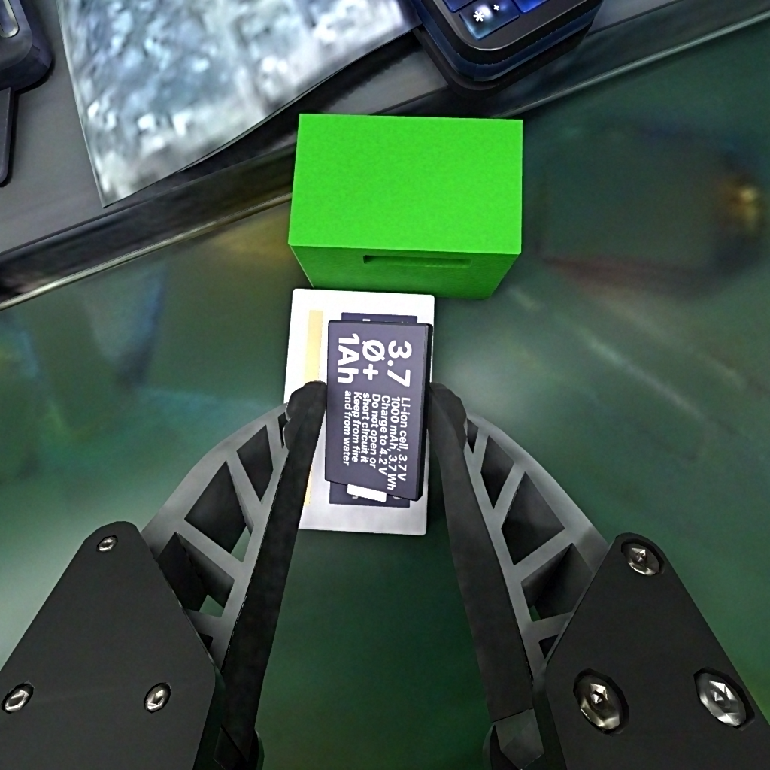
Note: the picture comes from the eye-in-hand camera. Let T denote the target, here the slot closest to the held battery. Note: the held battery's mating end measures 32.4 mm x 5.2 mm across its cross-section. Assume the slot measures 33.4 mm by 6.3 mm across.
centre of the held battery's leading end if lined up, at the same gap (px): x=414, y=326
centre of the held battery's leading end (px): x=378, y=321
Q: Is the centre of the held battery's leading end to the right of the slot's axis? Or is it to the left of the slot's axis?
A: left
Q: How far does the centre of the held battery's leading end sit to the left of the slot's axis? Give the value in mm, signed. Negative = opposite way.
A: 11
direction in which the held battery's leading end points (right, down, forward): [0.04, -0.99, -0.15]
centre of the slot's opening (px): x=417, y=261
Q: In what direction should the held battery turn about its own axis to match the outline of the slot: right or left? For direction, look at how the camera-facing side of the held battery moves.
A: right
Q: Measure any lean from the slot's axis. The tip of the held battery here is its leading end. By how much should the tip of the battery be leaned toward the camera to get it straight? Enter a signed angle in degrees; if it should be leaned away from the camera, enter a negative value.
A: -15.5°
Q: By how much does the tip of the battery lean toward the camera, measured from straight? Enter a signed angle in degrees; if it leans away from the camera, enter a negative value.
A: 15.5°
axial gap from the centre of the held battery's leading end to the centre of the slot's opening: 21 mm
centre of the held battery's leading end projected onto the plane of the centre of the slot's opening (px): x=382, y=254
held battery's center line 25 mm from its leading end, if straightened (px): x=373, y=406
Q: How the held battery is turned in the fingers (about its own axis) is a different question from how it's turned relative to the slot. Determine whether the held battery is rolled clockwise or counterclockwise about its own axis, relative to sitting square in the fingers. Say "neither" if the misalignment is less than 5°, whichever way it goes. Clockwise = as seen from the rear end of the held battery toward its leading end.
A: counterclockwise
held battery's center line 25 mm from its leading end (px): x=375, y=404
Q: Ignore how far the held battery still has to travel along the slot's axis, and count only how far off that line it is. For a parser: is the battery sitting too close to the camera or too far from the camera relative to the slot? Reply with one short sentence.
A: It is too close to the camera.
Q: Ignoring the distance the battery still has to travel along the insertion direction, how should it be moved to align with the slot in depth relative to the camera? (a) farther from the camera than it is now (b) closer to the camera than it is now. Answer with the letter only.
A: a
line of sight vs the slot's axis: 65.2°
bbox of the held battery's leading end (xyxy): [326, 319, 434, 323]
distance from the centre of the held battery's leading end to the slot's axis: 11 mm
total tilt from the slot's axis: 15.5°
